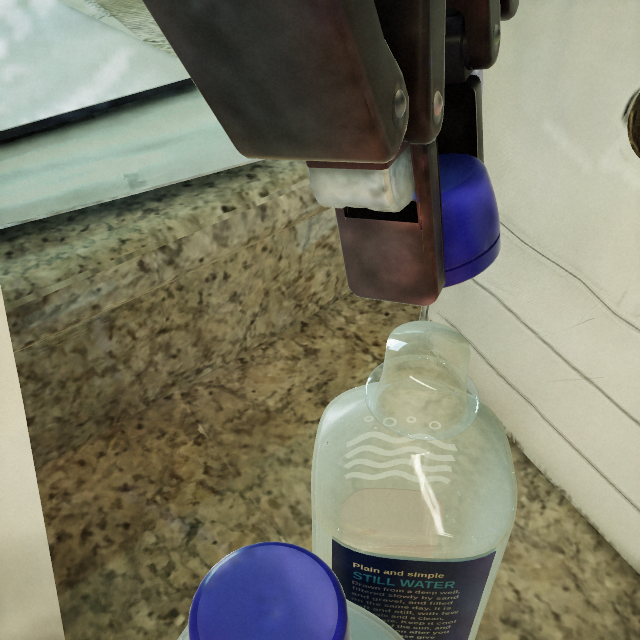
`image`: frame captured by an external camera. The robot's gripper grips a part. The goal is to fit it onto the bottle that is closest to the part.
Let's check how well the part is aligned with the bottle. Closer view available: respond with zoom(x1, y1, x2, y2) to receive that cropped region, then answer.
zoom(340, 200, 580, 440)
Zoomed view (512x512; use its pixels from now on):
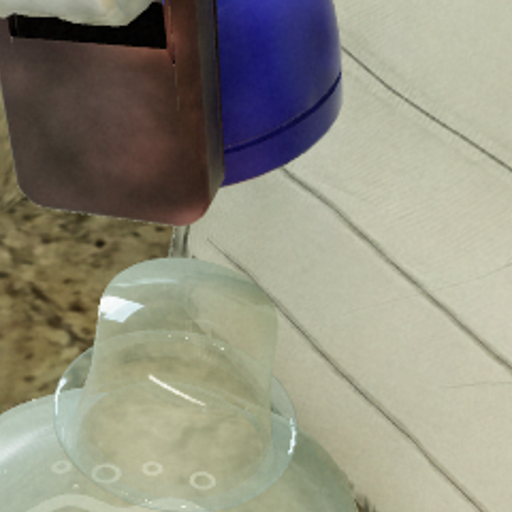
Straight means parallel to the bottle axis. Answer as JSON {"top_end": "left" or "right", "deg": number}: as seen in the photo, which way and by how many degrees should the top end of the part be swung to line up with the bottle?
{"top_end": "right", "deg": 20}
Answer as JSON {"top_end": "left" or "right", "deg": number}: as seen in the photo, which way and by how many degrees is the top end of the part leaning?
{"top_end": "left", "deg": 20}
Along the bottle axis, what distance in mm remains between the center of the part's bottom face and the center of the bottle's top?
29.7 mm
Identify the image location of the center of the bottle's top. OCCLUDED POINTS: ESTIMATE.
[187, 315]
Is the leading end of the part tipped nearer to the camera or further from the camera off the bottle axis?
nearer
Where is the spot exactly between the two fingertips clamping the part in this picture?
[176, 123]
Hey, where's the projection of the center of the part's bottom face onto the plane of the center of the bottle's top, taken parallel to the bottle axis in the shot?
[190, 318]
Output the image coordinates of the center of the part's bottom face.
[217, 127]
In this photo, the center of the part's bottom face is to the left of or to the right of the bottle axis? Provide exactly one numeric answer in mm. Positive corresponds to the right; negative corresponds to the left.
0.4
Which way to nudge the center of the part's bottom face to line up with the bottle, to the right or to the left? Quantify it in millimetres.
0.4 mm left
